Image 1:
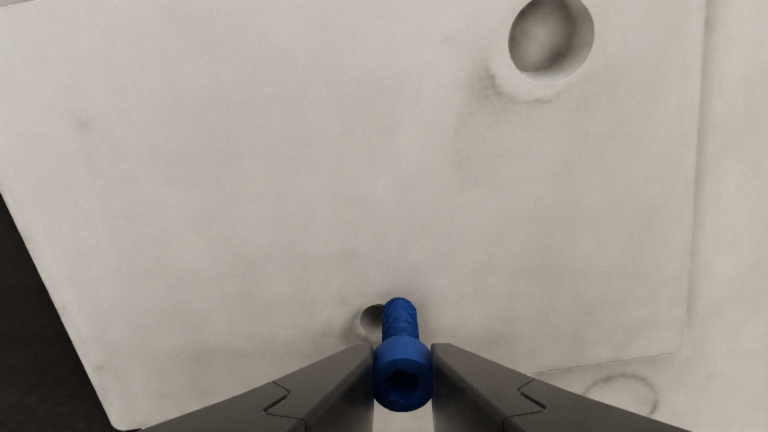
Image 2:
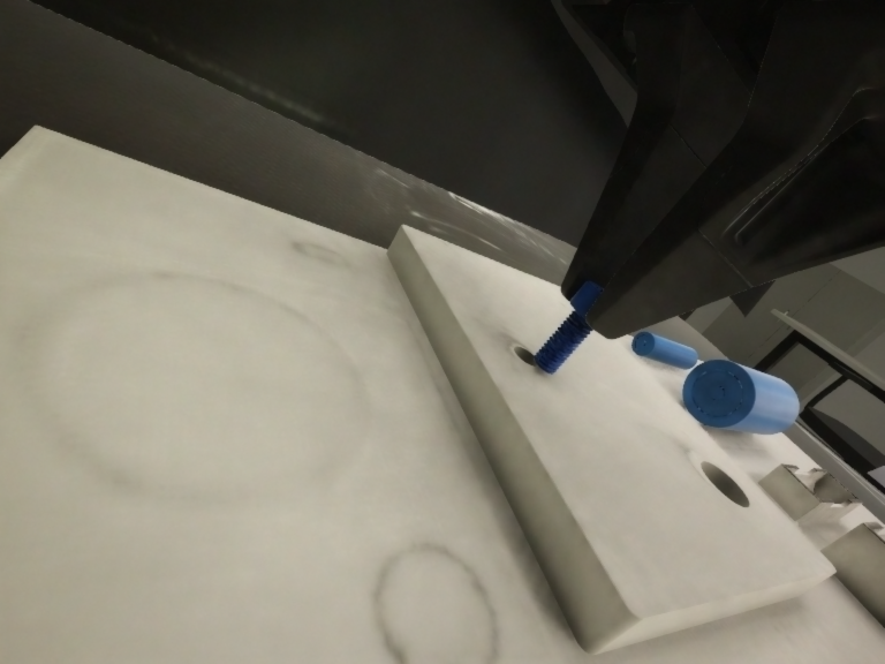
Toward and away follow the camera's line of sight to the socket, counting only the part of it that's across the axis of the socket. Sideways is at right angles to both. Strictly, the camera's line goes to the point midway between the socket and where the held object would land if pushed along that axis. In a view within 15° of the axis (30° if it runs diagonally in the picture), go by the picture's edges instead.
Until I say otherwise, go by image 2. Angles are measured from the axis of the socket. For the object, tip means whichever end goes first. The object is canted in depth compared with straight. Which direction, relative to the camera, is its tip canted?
Toward the camera
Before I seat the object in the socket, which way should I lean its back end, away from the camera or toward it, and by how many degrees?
Toward the camera, by 3 degrees.
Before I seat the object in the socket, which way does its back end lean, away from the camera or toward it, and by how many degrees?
Away from the camera, by 3 degrees.
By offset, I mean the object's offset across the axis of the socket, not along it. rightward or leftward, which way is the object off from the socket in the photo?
rightward
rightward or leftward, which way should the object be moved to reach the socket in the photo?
leftward
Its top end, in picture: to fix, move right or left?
left
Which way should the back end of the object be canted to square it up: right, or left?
It should be canted left.
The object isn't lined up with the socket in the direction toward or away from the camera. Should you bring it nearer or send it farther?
Farther
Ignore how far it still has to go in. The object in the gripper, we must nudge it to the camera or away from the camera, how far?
Away from the camera, 2 mm.
